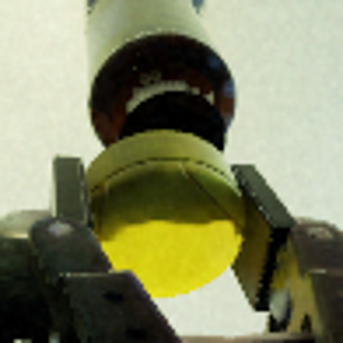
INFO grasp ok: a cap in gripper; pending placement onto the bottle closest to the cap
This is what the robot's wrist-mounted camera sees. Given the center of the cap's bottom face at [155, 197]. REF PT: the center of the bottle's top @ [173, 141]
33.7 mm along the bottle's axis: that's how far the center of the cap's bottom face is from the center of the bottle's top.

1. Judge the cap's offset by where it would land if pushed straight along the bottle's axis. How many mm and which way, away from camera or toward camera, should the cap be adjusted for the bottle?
3.9 mm away from the camera.

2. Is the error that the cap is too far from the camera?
No
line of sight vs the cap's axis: 39°

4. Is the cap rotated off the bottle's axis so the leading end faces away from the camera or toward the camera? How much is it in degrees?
toward, 7°

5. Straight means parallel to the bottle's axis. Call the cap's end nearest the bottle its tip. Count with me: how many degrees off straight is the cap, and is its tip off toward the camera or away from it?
7 degrees, toward the camera.
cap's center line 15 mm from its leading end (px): [162, 237]
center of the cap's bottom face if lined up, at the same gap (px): [189, 202]
